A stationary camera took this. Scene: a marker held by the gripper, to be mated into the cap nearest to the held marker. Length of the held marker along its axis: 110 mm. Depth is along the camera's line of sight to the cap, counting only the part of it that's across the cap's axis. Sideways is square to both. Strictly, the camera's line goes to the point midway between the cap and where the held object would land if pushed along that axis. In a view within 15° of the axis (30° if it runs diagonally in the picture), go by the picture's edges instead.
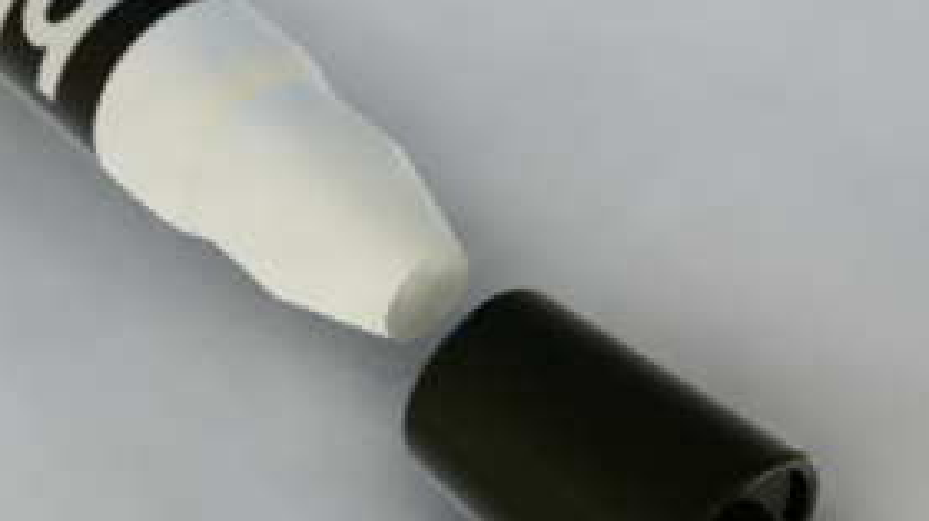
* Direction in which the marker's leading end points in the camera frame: [0.64, 0.54, -0.54]
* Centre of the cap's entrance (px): (480, 378)

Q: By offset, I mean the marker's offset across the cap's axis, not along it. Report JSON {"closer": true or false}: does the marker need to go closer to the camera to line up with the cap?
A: {"closer": false}

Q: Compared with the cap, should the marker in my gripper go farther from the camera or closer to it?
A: It should go farther from the camera.
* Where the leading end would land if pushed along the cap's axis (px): (483, 338)
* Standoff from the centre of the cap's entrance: 5.7 mm
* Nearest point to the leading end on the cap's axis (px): (425, 336)
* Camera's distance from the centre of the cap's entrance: 14.2 cm

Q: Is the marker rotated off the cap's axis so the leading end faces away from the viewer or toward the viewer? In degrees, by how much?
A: Away, 1 degree
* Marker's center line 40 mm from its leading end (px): (98, 23)
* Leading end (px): (427, 295)

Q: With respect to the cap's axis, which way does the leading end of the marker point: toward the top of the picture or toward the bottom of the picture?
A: Down

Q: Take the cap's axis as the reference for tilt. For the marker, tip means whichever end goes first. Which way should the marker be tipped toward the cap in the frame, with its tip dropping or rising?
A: rising
